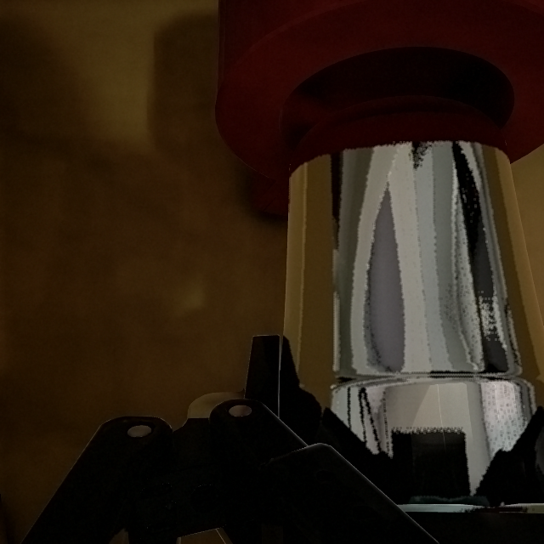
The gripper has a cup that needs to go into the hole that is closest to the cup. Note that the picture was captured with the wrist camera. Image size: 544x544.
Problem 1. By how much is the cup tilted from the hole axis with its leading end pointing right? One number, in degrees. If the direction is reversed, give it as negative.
-1
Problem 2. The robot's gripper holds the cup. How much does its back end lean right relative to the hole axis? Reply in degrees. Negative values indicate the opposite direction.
1
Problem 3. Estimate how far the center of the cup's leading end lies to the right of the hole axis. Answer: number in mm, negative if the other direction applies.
-0.4
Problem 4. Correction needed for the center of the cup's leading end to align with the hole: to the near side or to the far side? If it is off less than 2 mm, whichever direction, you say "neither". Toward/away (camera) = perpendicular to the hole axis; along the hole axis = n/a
Near side
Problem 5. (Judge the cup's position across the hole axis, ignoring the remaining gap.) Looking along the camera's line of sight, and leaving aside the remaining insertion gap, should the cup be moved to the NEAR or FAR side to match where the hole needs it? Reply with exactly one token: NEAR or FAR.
NEAR
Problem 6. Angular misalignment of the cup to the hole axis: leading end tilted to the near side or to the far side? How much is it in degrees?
0°
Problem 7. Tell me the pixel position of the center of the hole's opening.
(392, 122)
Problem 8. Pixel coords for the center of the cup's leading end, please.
(393, 147)
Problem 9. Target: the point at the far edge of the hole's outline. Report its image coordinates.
(396, 173)
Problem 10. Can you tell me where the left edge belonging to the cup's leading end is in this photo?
(298, 158)
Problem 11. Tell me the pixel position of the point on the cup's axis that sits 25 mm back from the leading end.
(399, 230)
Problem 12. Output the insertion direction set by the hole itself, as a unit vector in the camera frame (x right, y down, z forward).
[0.00, -0.95, 0.31]
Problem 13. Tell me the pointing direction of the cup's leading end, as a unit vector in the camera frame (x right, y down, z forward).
[-0.01, -0.95, 0.31]
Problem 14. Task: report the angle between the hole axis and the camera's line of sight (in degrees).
59
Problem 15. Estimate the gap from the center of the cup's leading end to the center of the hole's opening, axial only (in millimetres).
1.9
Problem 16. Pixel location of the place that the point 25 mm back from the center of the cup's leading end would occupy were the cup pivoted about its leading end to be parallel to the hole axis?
(398, 230)
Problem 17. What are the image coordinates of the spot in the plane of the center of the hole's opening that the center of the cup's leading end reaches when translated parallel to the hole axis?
(392, 141)
